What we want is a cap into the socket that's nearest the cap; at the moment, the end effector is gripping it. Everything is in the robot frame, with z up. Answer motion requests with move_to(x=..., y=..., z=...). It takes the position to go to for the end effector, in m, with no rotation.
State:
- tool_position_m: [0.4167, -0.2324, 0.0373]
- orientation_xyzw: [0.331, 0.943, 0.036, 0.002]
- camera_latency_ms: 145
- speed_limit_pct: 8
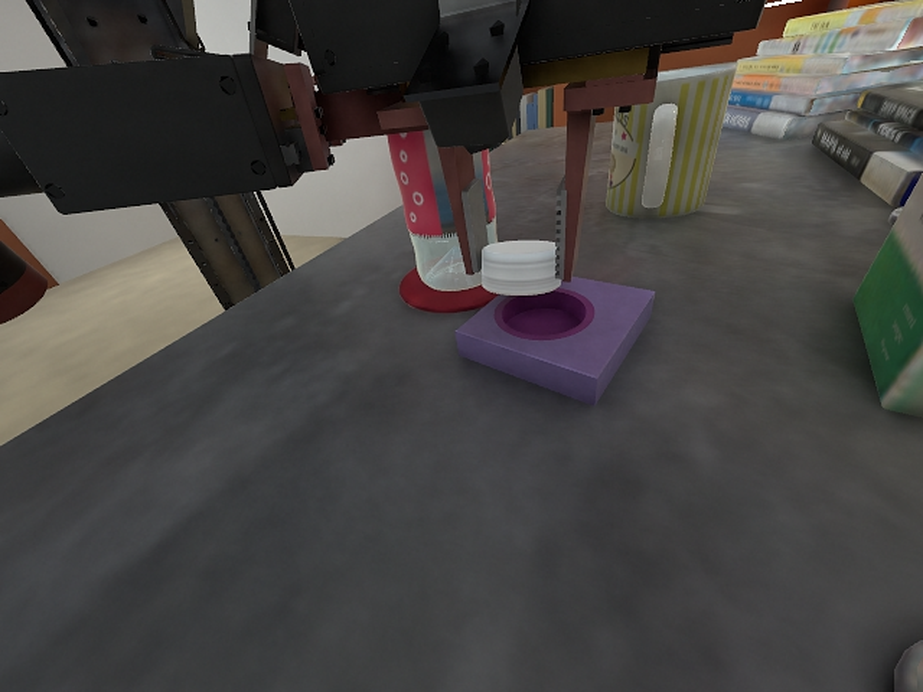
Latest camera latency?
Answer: 145 ms

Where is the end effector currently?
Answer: [0.4167, -0.2324, 0.0373]
